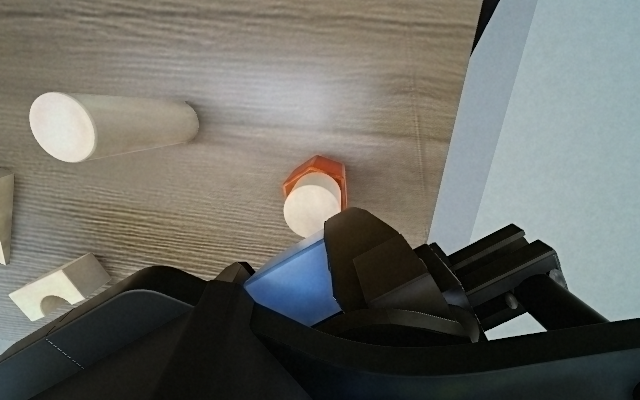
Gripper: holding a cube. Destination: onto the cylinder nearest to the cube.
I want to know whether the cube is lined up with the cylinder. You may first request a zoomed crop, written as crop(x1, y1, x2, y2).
crop(210, 130, 430, 350)
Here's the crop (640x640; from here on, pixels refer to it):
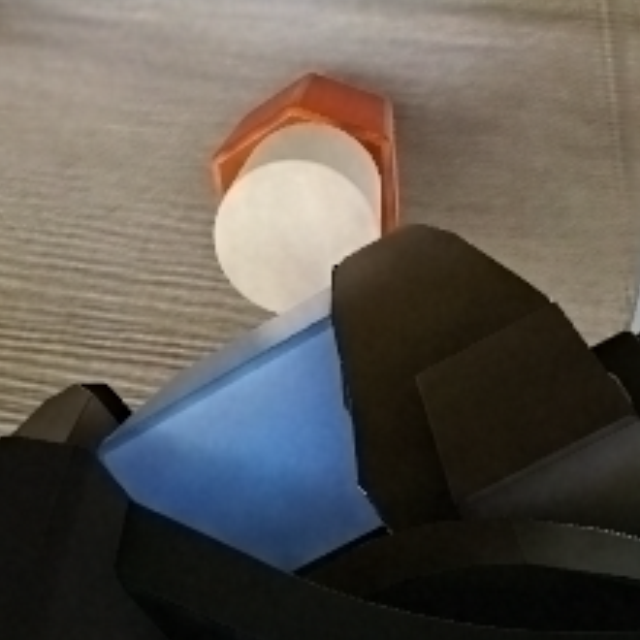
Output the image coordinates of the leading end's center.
[315, 414]
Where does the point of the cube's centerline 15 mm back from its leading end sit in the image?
[300, 454]
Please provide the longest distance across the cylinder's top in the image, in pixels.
167
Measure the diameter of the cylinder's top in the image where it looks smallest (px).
156
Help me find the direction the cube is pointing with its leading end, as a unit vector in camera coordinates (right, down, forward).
[0.11, -0.06, 0.99]
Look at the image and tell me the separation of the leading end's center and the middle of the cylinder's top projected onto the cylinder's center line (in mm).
36.9
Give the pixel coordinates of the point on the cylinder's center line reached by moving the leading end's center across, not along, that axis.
[264, 342]
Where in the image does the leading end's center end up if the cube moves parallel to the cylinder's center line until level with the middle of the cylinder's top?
[333, 297]
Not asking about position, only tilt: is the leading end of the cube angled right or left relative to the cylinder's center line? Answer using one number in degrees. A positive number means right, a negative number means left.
+5
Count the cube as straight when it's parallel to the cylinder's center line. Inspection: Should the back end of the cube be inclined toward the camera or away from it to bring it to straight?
The back end should be inclined 14° away from the camera.
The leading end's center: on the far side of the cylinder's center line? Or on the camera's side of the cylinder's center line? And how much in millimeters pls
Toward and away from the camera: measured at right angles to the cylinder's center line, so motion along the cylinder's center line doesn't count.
8.8 mm to the far side
